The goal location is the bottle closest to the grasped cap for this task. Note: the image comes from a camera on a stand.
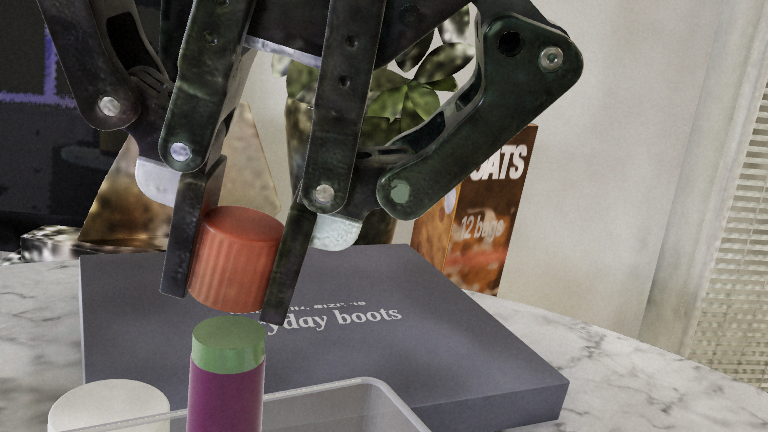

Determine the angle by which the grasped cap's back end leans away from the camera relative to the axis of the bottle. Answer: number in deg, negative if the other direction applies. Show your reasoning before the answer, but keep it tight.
If it were straight, the grasped cap would be seen about 65° from end-on
It's seen about 61° from end-on
Its back end leans 65 - 61 = 4° toward the camera, so its lower end points away from the camera
=> -4
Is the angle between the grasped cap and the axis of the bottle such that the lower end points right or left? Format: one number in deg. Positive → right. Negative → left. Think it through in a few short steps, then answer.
Lower end at (229, 290)
20 mm back along its center line: (245, 228)
If it were straight, that would be at (233, 224)
The difference has a component of 12.6 px right
At about 3.73 px/mm, that's 12.6 / 3.73 = 3.4 mm
Its back end leans asin(3.4 / 20) = 10° that way, so its lower end points left
=> -10
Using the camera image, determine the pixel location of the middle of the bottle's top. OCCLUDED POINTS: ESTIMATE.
(229, 331)
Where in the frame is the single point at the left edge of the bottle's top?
(192, 331)
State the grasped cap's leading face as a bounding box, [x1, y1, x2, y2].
[186, 269, 270, 314]
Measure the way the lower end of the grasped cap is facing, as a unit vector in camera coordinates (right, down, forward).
[-0.30, 0.89, 0.33]
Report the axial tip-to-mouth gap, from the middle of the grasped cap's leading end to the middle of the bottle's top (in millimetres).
12.3
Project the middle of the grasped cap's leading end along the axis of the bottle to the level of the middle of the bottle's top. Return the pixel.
(227, 329)
